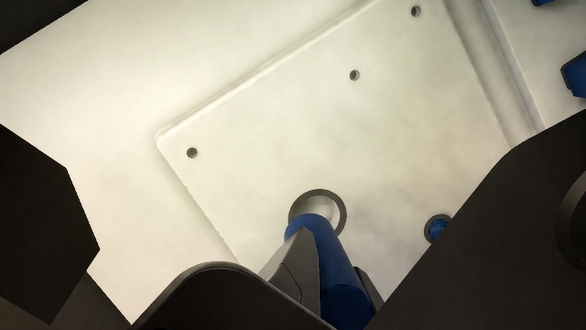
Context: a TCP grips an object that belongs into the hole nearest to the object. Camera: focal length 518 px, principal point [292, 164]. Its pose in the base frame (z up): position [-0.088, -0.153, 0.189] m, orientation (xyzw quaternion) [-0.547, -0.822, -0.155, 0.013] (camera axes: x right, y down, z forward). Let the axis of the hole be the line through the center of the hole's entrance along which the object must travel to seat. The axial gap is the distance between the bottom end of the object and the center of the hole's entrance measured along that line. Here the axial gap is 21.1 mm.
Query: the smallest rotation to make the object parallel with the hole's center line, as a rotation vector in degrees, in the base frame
[-4, -2, 0]
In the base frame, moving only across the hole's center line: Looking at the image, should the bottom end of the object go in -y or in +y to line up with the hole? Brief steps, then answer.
Move right ≈ 8.0 mm, along [-0.41, 0.91, 0.00]
Move down in the image ≈ 1.7 mm, along [0.91, 0.41, 0.00]
y: 8.0 × 0.91 + 1.7 × 0.41 = 8.0 mm
Answer: +y
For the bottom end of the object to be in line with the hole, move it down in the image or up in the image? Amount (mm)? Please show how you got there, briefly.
Leading end at [309, 236], hole at [317, 218]
Gap along the axis ≈ 21.1 mm
Pushed straight in, it lands at [296, 214]
Its miss has a component of 4.5 px up in the image
Scale that way ≈ 2.59 px/mm
Offset = 4.5 / 2.59 = 1.7 mm
Answer: 1.7 mm down
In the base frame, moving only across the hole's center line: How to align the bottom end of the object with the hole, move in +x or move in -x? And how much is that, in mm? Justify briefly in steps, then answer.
Move right ≈ 8.0 mm, along [-0.41, 0.91, 0.00]
Move down in the image ≈ 1.7 mm, along [0.91, 0.41, 0.00]
x: 8.0 × -0.41 + 1.7 × 0.91 = -1.7 mm
Answer: 1.7 mm -x
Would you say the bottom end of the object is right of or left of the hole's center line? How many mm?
8.0 mm left
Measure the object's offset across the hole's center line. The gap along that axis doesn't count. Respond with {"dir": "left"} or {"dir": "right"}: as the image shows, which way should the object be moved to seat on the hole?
{"dir": "right"}
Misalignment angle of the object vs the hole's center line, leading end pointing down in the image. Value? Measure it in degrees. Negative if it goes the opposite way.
0
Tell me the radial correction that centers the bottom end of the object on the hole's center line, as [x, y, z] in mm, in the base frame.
[-1.7, 8.0, 0.0]
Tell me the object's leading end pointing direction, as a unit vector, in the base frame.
[-0.04, 0.07, -1.00]
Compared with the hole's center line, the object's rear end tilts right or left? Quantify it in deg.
4° left
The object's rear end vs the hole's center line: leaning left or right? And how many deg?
4° left
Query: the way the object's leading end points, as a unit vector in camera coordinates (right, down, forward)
[-0.11, -0.25, 0.96]
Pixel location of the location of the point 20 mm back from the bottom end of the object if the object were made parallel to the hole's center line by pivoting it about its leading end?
[324, 262]
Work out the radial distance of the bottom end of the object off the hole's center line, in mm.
8.2
